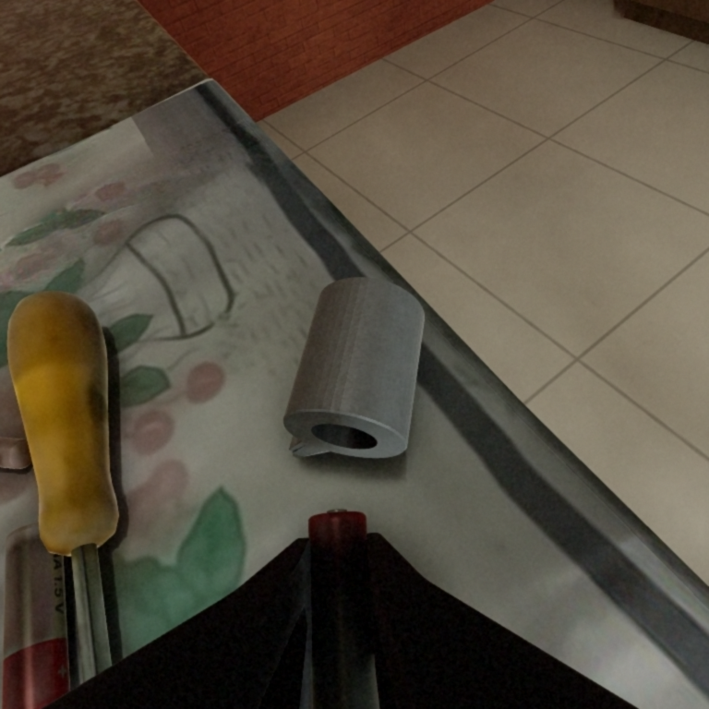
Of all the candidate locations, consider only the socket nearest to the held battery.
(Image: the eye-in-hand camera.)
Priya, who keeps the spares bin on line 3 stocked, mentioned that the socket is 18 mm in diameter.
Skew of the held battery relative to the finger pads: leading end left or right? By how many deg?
1° left
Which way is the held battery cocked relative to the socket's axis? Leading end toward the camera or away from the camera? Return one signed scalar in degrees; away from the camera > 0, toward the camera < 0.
-1
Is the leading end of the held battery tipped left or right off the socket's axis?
Left
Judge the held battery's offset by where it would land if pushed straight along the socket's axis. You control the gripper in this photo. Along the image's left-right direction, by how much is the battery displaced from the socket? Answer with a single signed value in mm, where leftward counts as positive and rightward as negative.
-2.0 mm
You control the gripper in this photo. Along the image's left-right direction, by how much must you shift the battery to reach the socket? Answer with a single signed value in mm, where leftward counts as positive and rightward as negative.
+2.0 mm
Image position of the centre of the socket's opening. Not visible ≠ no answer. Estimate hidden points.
[344, 437]
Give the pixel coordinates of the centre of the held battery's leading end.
[336, 510]
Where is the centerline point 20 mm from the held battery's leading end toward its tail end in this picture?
[341, 604]
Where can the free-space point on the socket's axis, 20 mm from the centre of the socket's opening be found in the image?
[327, 515]
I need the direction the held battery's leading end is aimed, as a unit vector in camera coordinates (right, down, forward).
[-0.07, -0.89, 0.46]
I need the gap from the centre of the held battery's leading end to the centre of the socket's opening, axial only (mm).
18.5
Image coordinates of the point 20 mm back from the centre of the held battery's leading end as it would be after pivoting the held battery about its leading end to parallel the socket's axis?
[317, 603]
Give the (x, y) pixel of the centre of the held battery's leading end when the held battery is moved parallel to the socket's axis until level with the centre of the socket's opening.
[351, 438]
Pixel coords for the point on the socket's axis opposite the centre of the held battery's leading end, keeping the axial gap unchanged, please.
[328, 508]
